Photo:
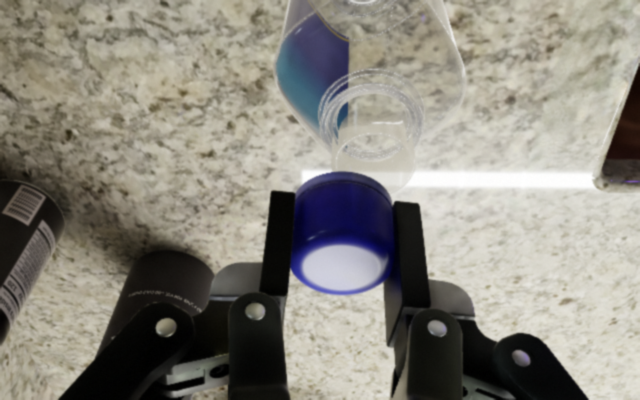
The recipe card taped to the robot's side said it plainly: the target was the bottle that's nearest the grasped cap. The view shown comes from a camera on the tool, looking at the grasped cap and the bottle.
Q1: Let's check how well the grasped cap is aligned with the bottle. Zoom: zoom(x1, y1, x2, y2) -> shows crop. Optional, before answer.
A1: zoom(240, 60, 480, 300)
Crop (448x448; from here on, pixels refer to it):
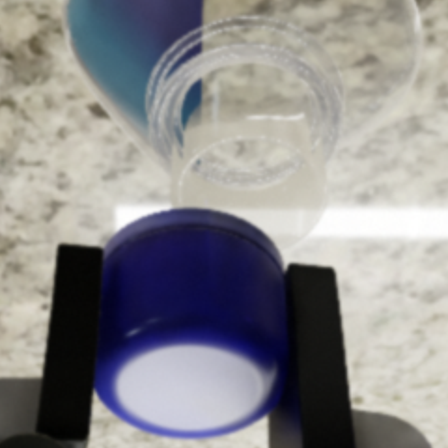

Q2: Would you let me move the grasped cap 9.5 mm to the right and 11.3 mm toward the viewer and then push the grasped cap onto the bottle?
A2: Not yet. Swing the grasped cap's back end 5° toward the viewer, pivoting on its leading end. Then make that move, and push it straight on.

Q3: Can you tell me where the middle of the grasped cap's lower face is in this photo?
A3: (190, 276)

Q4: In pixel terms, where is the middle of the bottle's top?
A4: (249, 196)

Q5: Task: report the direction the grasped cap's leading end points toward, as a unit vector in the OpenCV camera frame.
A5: [0.03, -0.71, 0.70]

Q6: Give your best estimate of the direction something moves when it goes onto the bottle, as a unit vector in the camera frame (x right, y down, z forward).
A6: [0.04, -0.65, 0.76]

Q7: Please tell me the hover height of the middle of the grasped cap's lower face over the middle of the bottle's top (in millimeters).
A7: 6.4

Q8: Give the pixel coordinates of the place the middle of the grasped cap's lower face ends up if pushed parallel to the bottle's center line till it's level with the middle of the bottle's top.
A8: (191, 250)

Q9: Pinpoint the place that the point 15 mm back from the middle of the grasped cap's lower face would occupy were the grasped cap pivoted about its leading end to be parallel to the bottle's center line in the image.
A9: (188, 341)
